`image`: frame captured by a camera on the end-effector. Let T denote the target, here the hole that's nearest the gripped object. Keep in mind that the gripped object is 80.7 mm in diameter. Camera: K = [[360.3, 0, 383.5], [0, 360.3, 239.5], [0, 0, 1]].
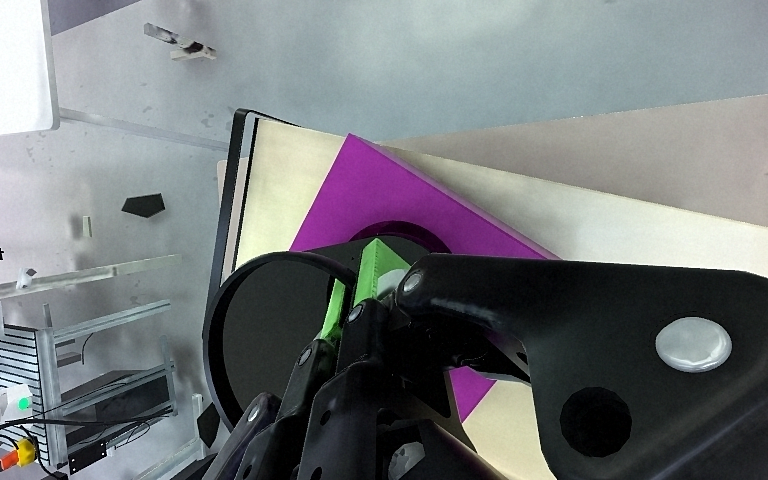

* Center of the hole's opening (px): (394, 290)
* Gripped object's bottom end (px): (393, 301)
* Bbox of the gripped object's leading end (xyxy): [333, 232, 463, 369]
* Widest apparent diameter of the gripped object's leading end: 141 px
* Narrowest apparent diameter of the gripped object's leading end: 126 px
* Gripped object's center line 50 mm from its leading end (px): (354, 327)
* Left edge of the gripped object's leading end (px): (332, 294)
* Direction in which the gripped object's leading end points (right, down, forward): [0.38, -0.08, 0.92]
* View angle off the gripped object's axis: 25°
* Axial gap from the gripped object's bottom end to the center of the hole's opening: 1 mm
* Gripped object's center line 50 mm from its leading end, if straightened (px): (353, 327)
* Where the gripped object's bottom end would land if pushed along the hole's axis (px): (394, 300)

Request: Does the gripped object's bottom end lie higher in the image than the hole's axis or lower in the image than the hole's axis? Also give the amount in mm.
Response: Lower, 6 mm
